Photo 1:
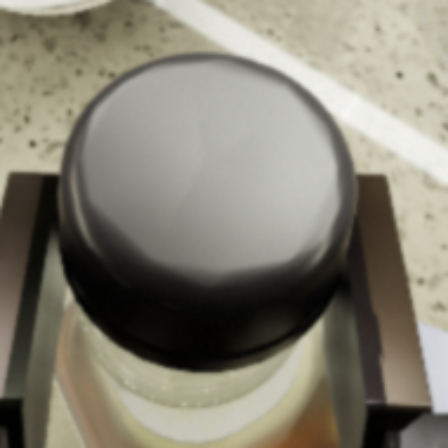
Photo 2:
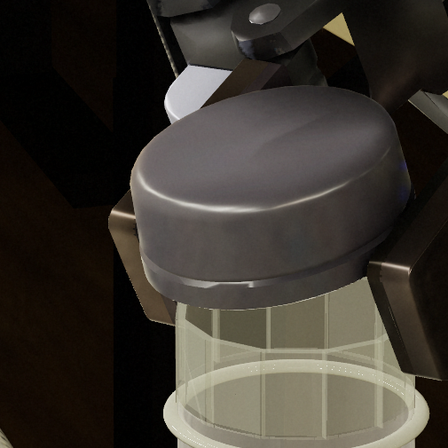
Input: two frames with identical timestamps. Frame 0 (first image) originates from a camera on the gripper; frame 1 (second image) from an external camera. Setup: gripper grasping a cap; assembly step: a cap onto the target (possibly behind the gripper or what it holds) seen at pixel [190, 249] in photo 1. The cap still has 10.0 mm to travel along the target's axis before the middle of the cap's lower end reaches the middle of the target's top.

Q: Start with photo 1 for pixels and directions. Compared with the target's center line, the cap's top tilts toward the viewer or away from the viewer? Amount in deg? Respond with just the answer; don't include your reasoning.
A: Away, 11°

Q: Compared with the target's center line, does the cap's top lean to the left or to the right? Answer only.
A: Right

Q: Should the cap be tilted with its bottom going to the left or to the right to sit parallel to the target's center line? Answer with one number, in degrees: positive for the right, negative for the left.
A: 7

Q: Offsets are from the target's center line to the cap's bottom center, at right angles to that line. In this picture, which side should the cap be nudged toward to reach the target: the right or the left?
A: It should be nudged toward the left.
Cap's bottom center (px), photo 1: [202, 226]
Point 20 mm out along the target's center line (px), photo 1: [182, 202]
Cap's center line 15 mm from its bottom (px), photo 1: [208, 165]
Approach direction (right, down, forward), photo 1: [0.02, 0.53, 0.85]
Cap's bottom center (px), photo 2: [282, 241]
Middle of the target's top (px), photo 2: [294, 309]
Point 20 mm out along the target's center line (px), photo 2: [295, 177]
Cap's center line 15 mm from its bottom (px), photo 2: [262, 147]
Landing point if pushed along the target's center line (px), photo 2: [282, 306]
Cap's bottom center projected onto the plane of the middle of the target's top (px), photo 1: [205, 248]

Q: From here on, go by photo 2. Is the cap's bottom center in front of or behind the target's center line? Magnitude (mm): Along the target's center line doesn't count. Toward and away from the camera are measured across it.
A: Behind, 1.2 mm

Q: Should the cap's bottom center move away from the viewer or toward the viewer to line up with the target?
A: Toward
